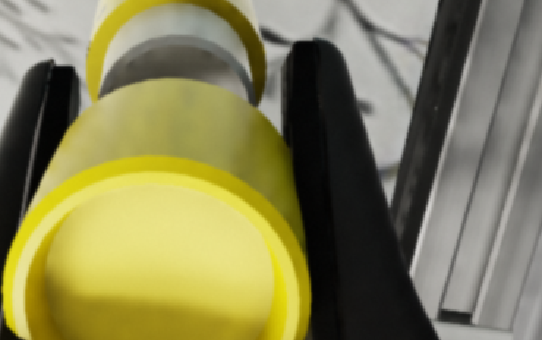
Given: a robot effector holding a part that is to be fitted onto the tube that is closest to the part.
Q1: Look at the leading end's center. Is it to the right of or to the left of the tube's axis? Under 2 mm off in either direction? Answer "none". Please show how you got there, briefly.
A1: Leading end at (173, 199), tube at (177, 113)
Gap along the axis ≈ 24.4 mm
Pushed straight on, it lands at (173, 113)
Its miss has a component of 4.0 px to the left
Scale that way ≈ 8.21 px/mm
Offset = 4.0 / 8.21 = 0.5 mm
So: none
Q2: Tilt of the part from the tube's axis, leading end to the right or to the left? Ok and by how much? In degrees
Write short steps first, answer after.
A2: Leading end at (173, 199)
20 mm back along its center line: (158, 292)
If it were straight, that would be at (174, 299)
The difference has a component of 15.9 px to the left
At about 11.85 px/mm, that's 15.9 / 11.85 = 1.3 mm
Its back end leans asin(1.3 / 20) = 4° that way, so its leading end points to the right
So: right, 4°
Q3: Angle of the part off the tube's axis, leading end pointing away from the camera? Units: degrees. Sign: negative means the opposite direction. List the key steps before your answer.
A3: If it were straight, the part would be seen about 25° from end-on
It's seen about 23° from end-on
Its back end leans 25 - 23 = 2° nearer to the camera, so its leading end points further from the camera
So: 2
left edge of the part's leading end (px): (47, 198)
